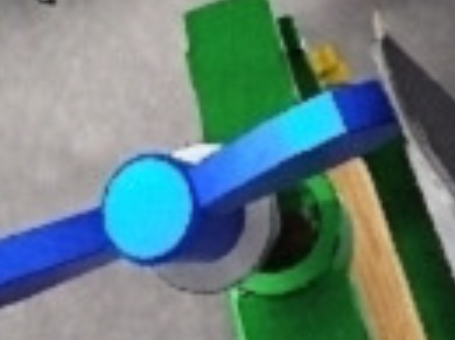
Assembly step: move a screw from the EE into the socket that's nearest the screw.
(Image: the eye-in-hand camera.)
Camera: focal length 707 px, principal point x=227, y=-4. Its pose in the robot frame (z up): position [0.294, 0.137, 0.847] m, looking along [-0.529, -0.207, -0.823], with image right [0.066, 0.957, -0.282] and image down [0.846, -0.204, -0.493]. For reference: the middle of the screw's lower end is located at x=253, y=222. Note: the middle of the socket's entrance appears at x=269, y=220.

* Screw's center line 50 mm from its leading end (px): x=154, y=208
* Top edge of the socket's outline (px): x=268, y=172
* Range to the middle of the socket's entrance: 15.6 cm
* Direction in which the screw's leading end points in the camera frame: [0.31, 0.32, 0.89]
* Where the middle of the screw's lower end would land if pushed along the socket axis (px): x=259, y=228
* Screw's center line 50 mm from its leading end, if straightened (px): x=167, y=143

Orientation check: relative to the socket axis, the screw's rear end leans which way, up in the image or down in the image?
Down

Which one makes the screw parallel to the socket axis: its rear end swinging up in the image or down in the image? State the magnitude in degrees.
Up, 10 degrees

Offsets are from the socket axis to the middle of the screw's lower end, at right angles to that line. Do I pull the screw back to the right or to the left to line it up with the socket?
right

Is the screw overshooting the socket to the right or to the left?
left

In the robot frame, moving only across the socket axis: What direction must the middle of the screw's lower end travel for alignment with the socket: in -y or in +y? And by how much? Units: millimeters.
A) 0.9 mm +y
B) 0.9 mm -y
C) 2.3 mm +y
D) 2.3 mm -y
C

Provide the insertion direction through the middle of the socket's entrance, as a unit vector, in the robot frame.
[0.00, 0.00, -1.00]

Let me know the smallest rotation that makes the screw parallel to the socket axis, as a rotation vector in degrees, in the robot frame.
[-3, -10, 0]

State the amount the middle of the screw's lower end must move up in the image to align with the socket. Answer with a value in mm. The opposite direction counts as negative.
1.5

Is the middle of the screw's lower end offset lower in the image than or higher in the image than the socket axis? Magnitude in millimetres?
Lower, 1.5 mm

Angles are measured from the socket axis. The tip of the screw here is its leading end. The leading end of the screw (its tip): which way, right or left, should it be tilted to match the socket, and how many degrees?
Left, 2°

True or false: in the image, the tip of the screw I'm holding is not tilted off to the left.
True
